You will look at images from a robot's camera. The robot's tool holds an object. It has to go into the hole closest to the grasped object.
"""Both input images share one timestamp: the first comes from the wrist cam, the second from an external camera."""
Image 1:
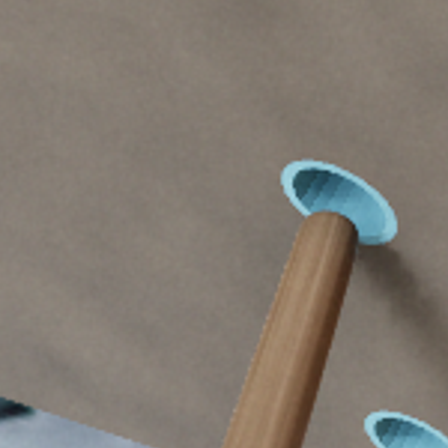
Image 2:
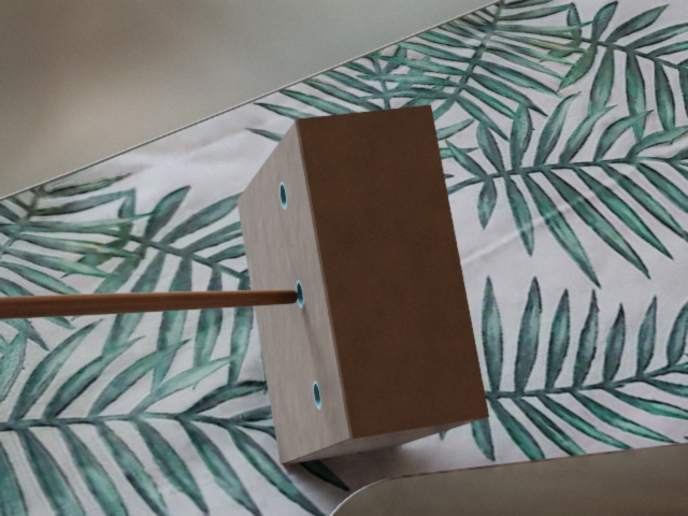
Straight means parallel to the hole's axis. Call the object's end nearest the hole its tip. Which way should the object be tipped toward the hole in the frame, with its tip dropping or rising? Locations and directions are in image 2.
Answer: rising
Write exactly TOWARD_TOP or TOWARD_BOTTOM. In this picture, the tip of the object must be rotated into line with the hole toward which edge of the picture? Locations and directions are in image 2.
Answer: TOWARD_TOP
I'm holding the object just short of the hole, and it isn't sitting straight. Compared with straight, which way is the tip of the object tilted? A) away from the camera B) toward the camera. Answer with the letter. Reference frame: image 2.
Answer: A
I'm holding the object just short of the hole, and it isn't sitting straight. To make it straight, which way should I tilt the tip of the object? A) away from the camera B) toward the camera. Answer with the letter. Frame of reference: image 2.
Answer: B
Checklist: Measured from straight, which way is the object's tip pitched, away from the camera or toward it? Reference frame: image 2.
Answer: The tip is pitched 13° away from the camera.
